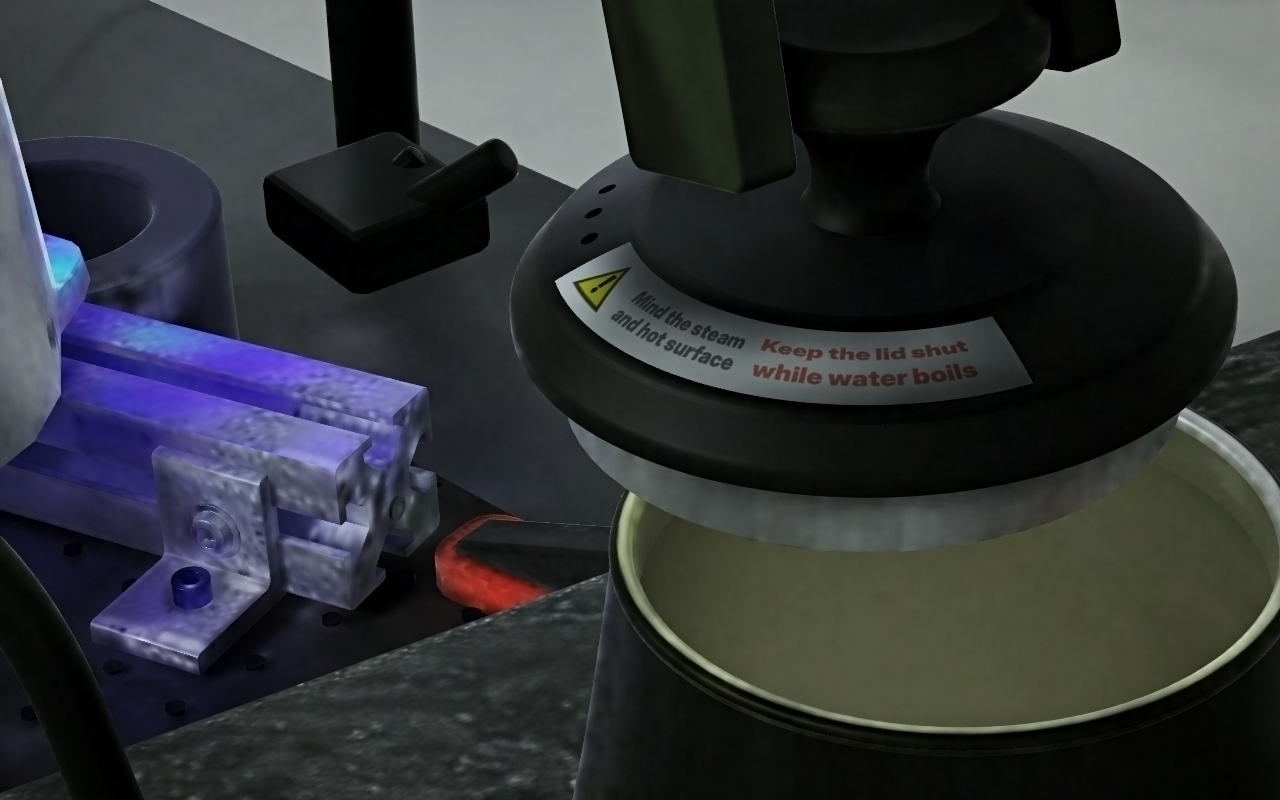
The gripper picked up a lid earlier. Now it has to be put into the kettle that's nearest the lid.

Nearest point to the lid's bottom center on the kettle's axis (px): [955, 351]
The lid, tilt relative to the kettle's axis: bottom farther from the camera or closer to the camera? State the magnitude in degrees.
0°
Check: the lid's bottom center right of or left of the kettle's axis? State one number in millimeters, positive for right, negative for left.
-9.4
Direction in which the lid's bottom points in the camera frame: [0.04, 0.86, 0.52]
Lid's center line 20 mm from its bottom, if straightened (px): [870, 226]
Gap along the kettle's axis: 24.2 mm
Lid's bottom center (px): [871, 383]
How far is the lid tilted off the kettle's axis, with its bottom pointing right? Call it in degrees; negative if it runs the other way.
0
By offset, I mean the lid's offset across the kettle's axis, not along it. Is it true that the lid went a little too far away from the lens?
No
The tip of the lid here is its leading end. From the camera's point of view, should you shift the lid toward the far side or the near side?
The far side
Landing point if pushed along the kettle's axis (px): [872, 562]
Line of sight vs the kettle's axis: 56°
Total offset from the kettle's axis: 11.7 mm
